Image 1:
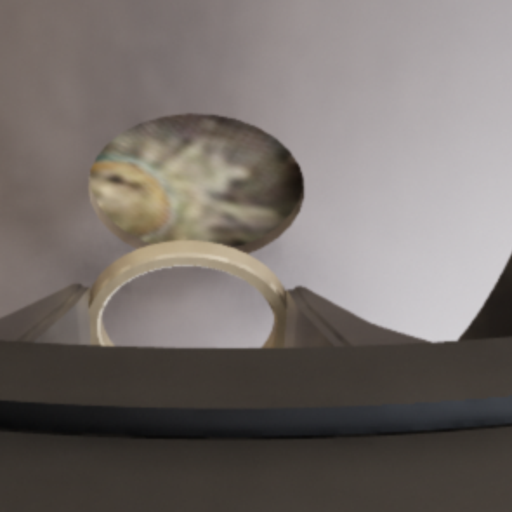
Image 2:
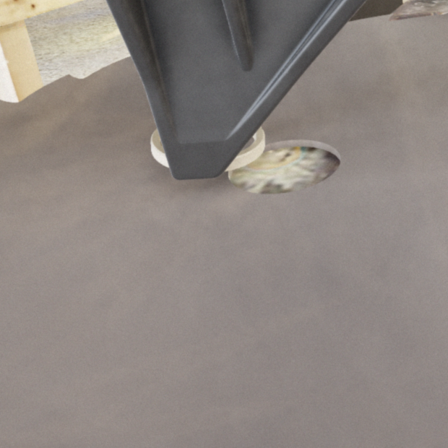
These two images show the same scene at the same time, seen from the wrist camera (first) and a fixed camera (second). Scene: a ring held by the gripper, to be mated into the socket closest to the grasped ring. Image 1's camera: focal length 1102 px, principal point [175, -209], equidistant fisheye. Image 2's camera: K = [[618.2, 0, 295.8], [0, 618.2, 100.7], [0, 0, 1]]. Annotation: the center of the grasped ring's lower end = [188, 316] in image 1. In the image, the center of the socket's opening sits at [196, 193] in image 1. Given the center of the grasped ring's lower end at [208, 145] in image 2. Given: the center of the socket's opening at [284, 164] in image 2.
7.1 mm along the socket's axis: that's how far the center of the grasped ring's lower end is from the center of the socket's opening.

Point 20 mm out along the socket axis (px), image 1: [192, 302]
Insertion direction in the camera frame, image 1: [0.04, -0.42, 0.91]
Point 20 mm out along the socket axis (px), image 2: [272, 96]
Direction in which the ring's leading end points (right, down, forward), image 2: [-0.02, 0.92, 0.39]
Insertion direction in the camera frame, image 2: [0.14, 0.92, 0.36]
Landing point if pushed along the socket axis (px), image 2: [213, 168]
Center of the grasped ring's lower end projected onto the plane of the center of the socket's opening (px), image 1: [189, 281]
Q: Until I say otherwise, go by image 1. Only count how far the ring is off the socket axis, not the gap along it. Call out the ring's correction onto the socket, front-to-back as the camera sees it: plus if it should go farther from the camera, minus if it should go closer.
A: -19.8 mm
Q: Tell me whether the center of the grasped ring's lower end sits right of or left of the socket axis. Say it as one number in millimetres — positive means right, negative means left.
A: -0.5
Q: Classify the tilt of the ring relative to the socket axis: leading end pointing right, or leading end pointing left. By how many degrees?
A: Left, 1 degree
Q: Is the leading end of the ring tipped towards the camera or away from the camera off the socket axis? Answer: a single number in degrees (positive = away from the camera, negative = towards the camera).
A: 9
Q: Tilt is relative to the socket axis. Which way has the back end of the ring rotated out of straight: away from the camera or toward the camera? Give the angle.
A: Toward the camera, 9°
